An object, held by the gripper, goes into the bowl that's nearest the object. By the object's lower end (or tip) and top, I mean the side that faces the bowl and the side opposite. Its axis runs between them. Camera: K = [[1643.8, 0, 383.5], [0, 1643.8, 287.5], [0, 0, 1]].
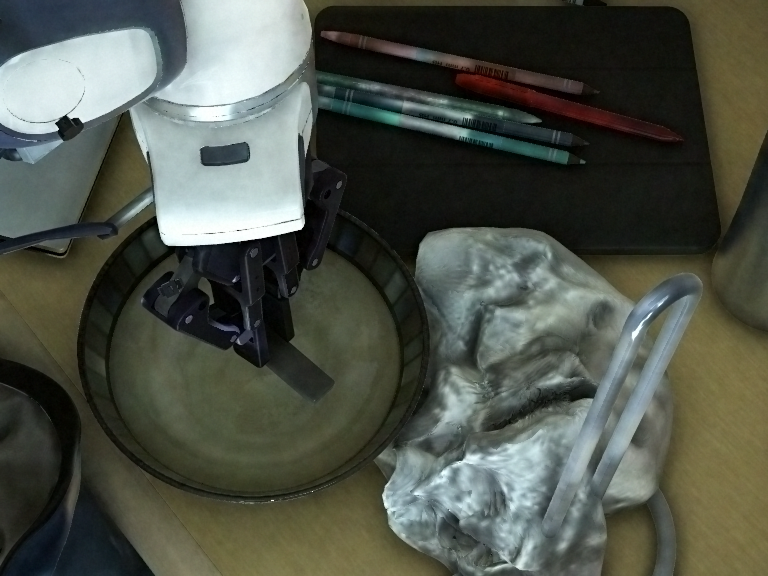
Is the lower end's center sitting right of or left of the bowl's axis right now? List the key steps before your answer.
Lower end at [276, 356], bowl at [254, 337]
Gap along the axis ≈ 8.3 mm
Pushed straight in, it lands at [276, 362]
Its miss has a component of 21.3 px right
Scale that way ≈ 1.77 px/mm
Offset = 21.3 / 1.77 = 12.0 mm
Answer: Right

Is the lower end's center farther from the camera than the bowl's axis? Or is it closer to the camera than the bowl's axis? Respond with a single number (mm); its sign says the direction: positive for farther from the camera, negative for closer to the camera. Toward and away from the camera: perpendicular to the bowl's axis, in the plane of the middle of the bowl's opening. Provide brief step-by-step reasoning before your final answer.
Lower end at [276, 356], bowl at [254, 337]
Gap along the axis ≈ 8.3 mm
Pushed straight in, it lands at [276, 362]
Its miss has a component of 26.8 px closer to the camera
Scale that way ≈ 1.58 px/mm
Offset = 26.8 / 1.58 = 17.0 mm
Answer: -17.0

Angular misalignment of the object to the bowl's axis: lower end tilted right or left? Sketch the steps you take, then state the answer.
Lower end at [276, 356]
10 mm back along its center line: [278, 348]
If it were straight, that would be at [276, 348]
The difference has a component of 1.7 px right
At about 1.81 px/mm, that's 1.7 / 1.81 = 0.9 mm
Its top leans asin(0.9 / 10) = 5° that way, so its lower end points left
Answer: Left

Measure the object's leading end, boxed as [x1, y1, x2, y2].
[219, 306, 334, 407]

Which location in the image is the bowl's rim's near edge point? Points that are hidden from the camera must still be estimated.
[260, 496]

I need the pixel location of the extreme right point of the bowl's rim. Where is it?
[424, 329]

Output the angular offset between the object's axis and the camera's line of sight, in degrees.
28

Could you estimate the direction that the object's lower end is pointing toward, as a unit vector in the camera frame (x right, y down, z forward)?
[-0.14, 0.49, 0.86]
